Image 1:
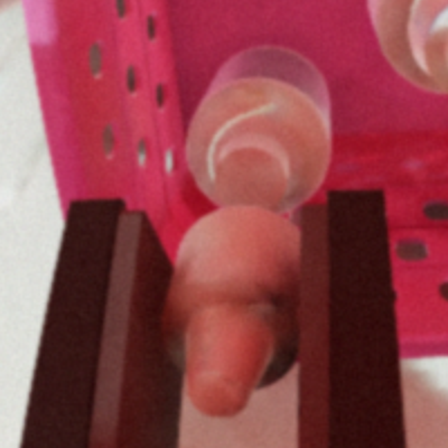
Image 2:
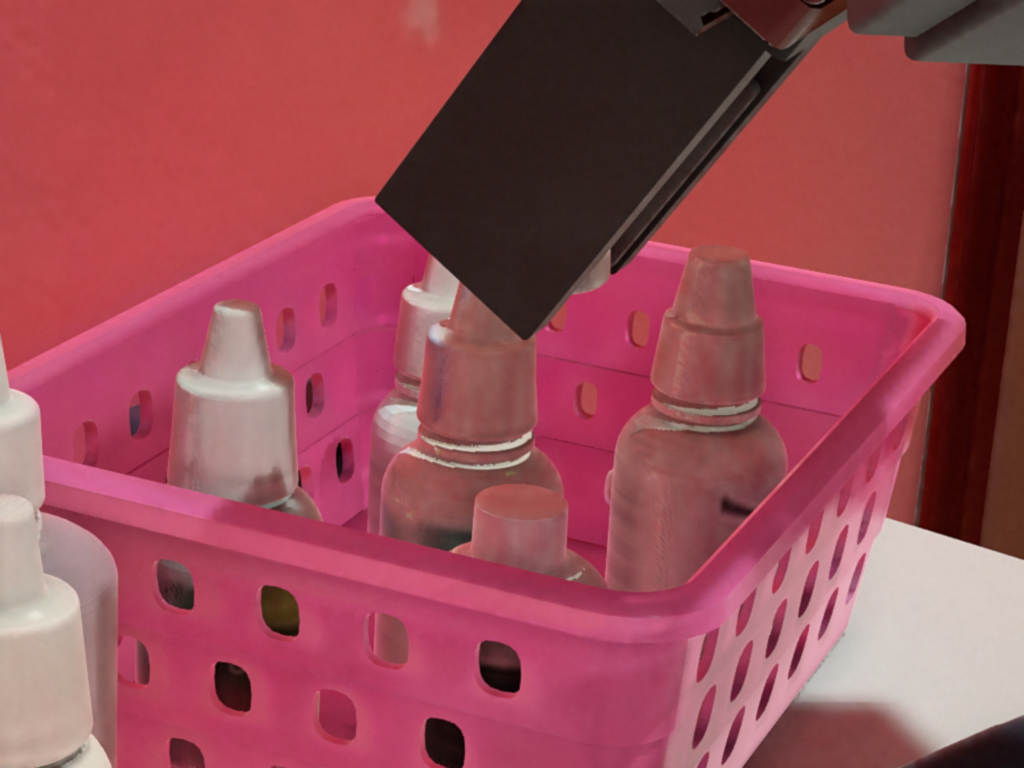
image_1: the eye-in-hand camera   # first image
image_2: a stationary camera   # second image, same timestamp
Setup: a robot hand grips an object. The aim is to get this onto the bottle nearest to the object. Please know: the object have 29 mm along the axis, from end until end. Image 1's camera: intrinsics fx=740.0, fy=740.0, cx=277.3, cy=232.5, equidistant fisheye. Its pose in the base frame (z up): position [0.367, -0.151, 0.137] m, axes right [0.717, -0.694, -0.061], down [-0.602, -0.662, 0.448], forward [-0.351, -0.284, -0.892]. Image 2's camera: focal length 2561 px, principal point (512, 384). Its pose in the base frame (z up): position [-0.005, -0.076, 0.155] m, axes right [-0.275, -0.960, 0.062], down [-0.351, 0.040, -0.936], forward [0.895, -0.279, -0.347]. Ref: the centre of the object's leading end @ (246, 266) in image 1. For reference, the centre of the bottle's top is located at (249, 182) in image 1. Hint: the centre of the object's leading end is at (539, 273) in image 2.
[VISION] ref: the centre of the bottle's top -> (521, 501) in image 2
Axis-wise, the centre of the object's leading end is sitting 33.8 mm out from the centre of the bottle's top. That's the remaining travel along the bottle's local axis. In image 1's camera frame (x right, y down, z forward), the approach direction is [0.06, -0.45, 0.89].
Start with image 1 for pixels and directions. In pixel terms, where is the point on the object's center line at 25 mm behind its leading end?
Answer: (221, 376)

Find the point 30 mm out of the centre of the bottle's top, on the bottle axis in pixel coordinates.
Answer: (230, 260)

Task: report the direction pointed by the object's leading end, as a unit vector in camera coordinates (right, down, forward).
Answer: [0.08, -0.46, 0.88]

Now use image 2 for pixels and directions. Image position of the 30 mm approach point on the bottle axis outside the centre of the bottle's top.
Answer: (535, 305)

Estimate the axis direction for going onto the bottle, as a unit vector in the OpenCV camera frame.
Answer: [-0.06, 0.94, 0.35]

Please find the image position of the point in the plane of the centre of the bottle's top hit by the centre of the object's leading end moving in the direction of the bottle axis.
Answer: (524, 493)

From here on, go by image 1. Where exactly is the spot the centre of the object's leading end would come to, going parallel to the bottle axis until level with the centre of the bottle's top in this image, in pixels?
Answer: (264, 177)

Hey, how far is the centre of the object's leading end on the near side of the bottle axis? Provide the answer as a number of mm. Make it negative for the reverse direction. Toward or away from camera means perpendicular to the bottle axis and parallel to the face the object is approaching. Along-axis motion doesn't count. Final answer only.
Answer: 1.6

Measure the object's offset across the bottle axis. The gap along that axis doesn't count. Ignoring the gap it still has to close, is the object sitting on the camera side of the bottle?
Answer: Yes

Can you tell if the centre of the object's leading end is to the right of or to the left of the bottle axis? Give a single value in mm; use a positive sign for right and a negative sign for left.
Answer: 2.4

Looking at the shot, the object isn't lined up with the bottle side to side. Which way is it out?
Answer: Right

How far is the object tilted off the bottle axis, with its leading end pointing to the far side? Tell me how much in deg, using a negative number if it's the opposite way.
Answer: -1

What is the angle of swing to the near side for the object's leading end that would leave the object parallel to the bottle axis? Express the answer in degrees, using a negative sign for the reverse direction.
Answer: -1

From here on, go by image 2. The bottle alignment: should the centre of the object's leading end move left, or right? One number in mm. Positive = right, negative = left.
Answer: -0.3

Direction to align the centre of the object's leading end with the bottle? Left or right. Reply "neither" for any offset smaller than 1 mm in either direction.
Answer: neither

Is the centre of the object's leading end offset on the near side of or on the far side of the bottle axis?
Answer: far side

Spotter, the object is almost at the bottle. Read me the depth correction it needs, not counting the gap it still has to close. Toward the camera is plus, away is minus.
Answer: +2.9 mm
